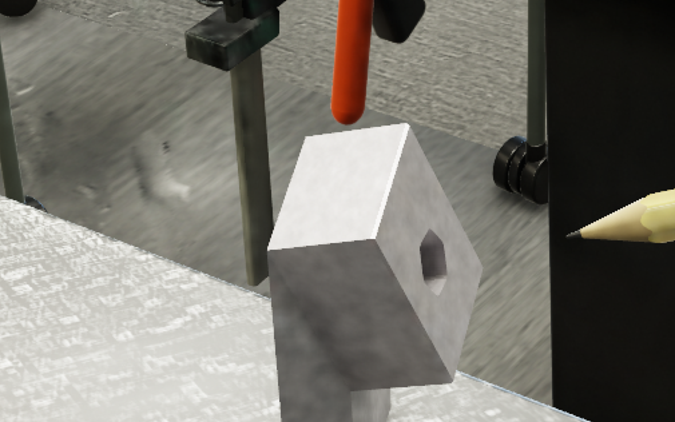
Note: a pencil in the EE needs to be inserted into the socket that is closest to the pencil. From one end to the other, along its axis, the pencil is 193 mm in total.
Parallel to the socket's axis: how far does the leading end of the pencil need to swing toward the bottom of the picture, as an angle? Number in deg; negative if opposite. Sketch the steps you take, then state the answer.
Leading end at (566, 236)
10 mm back along its center line: (621, 225)
If it were straight, that would be at (622, 230)
The difference has a component of 5.3 px toward the top of the picture
At about 5.95 px/mm, that's 5.3 / 5.95 = 0.9 mm
Its tail end leans asin(0.9 / 10) = 5° that way, so its leading end points toward the bottom of the picture
So: -5
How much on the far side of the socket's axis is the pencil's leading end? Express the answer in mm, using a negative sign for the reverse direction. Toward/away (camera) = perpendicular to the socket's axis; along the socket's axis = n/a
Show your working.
Leading end at (566, 236), socket at (433, 262)
Gap along the axis ≈ 24.4 mm
Pushed straight in, it lands at (434, 251)
Its miss has a component of 2.2 px further from the camera
Scale that way ≈ 2.3 px/mm
Offset = 2.2 / 2.3 = 1.0 mm
So: 1.0
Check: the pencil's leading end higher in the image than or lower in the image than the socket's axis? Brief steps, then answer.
Leading end at (566, 236), socket at (433, 262)
Gap along the axis ≈ 24.4 mm
Pushed straight in, it lands at (434, 251)
Its miss has a component of 11.0 px toward the top of the picture
Scale that way ≈ 5.71 px/mm
Offset = 11.0 / 5.71 = 1.9 mm
So: higher
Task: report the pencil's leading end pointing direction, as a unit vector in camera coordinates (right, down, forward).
[-0.85, 0.20, 0.49]
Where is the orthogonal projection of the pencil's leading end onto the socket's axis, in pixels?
(565, 248)
